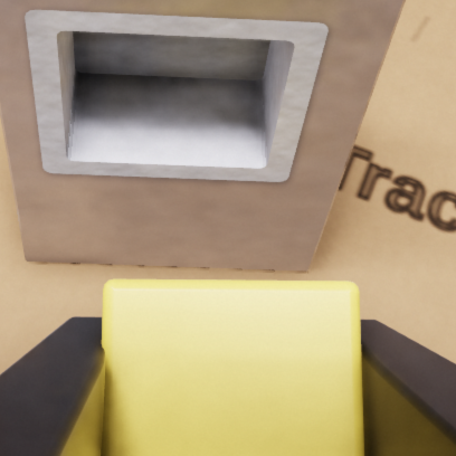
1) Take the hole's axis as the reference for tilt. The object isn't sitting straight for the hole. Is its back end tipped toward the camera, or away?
Away
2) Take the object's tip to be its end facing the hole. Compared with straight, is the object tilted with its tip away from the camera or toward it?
It's tilted with its tip toward the camera.
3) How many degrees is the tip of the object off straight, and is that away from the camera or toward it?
22°, toward the camera
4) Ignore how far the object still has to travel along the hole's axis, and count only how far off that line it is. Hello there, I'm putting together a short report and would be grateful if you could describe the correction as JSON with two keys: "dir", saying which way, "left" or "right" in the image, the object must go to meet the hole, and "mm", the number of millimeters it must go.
{"dir": "left", "mm": 6.3}
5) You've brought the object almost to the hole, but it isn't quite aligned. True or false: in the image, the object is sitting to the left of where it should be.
False
